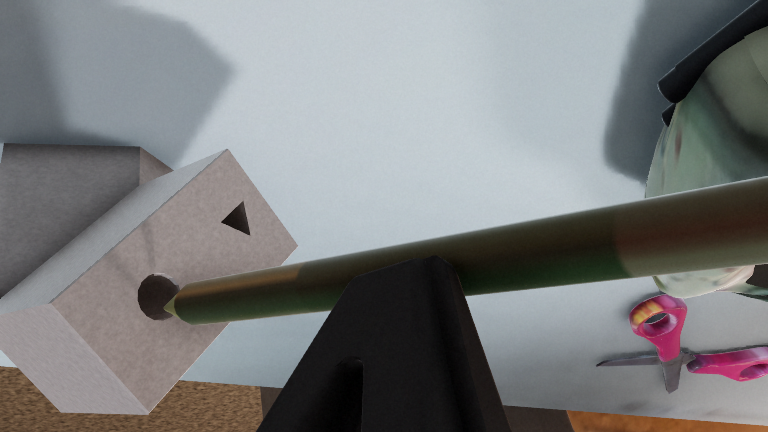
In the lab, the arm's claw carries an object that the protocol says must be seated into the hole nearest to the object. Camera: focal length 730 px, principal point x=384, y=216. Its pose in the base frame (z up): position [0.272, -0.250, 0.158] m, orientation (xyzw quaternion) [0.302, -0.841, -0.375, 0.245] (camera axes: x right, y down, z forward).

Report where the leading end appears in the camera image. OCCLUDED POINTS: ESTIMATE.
x=165, y=308
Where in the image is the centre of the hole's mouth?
x=159, y=296
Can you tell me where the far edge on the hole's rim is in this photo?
x=181, y=292
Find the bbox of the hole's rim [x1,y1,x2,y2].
[137, 272, 181, 320]
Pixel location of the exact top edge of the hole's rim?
x=156, y=272
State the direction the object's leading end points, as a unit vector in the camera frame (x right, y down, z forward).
[-0.72, 0.16, 0.68]
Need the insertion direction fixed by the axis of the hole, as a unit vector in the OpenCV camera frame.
[-0.71, 0.17, 0.68]
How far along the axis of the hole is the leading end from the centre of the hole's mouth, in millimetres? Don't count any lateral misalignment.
2.5 mm
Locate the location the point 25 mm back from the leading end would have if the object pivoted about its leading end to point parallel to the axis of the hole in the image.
x=232, y=296
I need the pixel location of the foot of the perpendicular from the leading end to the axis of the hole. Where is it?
x=165, y=295
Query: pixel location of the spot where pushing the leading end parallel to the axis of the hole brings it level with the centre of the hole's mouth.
x=159, y=309
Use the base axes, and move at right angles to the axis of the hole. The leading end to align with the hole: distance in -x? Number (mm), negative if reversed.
-0.5
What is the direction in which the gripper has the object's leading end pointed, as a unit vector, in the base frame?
[0.02, 0.91, -0.41]
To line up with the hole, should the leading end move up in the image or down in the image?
Up
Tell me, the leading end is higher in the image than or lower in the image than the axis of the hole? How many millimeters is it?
2.6 mm lower
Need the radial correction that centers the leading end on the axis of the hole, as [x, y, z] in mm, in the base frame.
[0.5, -1.1, -2.4]
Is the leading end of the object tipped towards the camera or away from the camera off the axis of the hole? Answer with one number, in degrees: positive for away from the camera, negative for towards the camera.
-1
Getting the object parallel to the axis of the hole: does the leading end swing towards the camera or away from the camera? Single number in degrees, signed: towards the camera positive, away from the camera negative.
-1
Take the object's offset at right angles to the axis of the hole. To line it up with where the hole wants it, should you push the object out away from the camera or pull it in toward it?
Push out
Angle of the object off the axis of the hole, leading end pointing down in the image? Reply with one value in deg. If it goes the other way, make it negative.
-1
